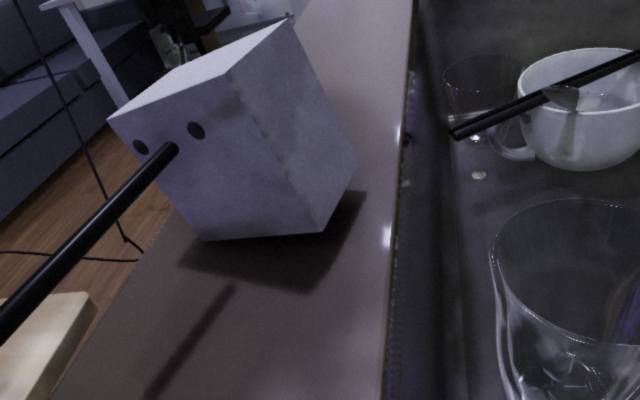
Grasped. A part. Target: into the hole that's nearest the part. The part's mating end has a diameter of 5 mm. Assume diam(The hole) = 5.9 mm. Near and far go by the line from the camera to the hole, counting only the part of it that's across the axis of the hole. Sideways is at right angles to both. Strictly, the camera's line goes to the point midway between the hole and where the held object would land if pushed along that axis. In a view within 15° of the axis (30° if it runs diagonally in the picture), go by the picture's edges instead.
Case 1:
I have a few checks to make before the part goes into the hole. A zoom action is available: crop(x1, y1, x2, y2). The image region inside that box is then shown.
crop(100, 90, 240, 230)
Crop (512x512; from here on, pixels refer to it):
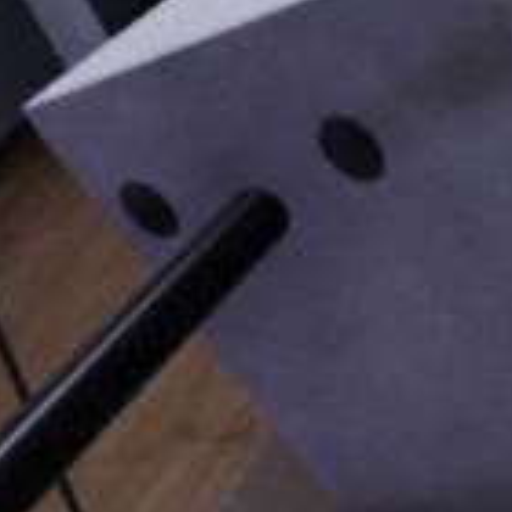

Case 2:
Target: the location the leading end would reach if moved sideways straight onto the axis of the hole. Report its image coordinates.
[315, 182]

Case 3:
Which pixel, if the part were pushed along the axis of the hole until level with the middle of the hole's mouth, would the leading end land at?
[305, 170]

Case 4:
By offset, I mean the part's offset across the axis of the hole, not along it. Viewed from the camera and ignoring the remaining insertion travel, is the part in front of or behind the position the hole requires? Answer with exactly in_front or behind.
behind

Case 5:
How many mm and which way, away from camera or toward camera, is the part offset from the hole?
6 mm away from the camera.

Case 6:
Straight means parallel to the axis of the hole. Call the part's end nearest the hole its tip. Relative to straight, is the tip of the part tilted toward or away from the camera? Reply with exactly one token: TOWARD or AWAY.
TOWARD

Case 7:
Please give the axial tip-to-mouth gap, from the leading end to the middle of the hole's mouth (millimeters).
5 mm

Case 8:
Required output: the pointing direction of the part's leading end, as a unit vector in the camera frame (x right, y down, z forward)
[0.40, -0.70, 0.59]

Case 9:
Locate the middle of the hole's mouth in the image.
[350, 149]

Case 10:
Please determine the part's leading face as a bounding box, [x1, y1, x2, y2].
[243, 179, 296, 227]

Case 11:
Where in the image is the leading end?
[269, 204]

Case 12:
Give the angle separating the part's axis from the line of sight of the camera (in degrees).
59°
